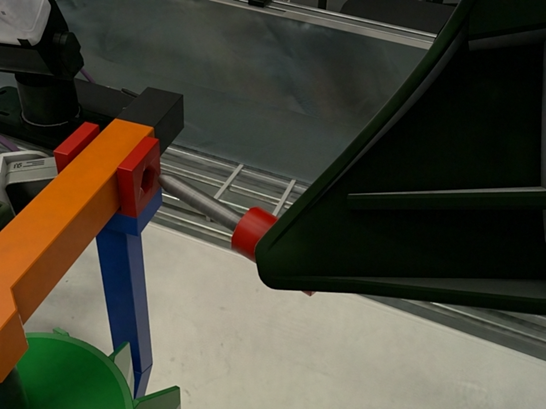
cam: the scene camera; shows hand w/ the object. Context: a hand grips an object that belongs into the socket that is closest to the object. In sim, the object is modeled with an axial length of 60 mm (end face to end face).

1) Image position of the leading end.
(160, 177)

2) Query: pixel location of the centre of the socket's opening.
(147, 178)

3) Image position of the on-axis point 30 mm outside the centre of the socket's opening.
(240, 202)

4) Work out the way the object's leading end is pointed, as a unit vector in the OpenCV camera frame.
[-0.84, -0.48, 0.27]

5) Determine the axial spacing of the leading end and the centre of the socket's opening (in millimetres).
2

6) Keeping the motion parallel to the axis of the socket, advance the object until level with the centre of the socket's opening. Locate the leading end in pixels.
(154, 175)

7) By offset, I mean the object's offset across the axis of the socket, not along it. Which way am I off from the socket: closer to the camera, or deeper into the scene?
Deeper into the scene.

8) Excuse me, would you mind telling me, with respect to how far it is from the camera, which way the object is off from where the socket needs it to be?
Too far from the camera

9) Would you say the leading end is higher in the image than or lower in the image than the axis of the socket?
higher

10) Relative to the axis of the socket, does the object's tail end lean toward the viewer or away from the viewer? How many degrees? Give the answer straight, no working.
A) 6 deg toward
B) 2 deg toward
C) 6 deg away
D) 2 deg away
A

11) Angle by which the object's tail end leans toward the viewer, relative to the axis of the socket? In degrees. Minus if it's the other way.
6

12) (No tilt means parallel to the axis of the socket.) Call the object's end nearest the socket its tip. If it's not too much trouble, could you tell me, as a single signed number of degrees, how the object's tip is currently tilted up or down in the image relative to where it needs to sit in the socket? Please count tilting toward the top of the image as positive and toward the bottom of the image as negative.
+15°

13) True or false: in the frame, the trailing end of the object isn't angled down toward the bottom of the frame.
False
